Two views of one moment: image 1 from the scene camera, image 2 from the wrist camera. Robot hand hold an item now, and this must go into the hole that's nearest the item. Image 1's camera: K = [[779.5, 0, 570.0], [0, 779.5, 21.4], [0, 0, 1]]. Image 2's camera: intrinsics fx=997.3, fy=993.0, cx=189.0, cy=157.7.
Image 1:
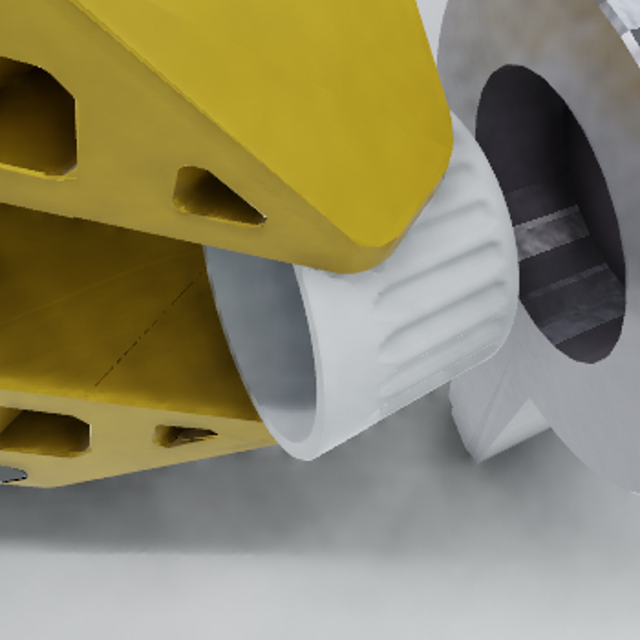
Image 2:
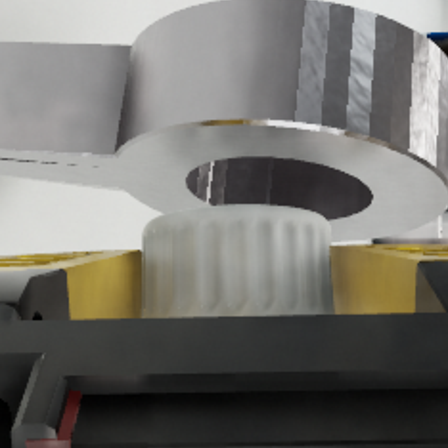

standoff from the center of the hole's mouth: 7.5 mm
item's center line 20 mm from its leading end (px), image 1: [252, 293]
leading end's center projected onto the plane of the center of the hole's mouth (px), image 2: [240, 176]
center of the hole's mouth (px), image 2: [278, 191]
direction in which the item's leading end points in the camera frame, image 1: [0.75, -0.17, 0.64]
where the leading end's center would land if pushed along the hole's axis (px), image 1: [505, 199]
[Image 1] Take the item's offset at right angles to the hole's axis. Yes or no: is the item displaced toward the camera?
No
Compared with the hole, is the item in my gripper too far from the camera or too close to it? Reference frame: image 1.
It's too far from the camera.
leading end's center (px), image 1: [441, 220]
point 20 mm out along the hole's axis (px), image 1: [344, 277]
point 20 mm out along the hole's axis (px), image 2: [266, 311]
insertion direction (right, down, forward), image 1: [0.85, -0.18, 0.49]
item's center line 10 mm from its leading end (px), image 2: [237, 285]
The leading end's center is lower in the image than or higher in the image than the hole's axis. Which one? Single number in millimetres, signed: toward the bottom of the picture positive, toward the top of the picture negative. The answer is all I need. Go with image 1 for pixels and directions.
-2.3
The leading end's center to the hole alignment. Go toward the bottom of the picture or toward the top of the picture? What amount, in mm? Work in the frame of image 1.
down, 2.3 mm
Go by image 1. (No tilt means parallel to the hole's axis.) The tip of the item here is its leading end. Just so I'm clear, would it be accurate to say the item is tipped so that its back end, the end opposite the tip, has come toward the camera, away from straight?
Yes
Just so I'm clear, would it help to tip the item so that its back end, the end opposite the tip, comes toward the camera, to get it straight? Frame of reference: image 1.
No
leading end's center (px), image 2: [235, 221]
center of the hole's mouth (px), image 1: [539, 211]
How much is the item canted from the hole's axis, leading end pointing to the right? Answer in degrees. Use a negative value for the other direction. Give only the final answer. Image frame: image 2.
-8
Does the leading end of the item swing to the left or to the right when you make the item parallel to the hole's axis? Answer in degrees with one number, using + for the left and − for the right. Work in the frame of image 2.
-8
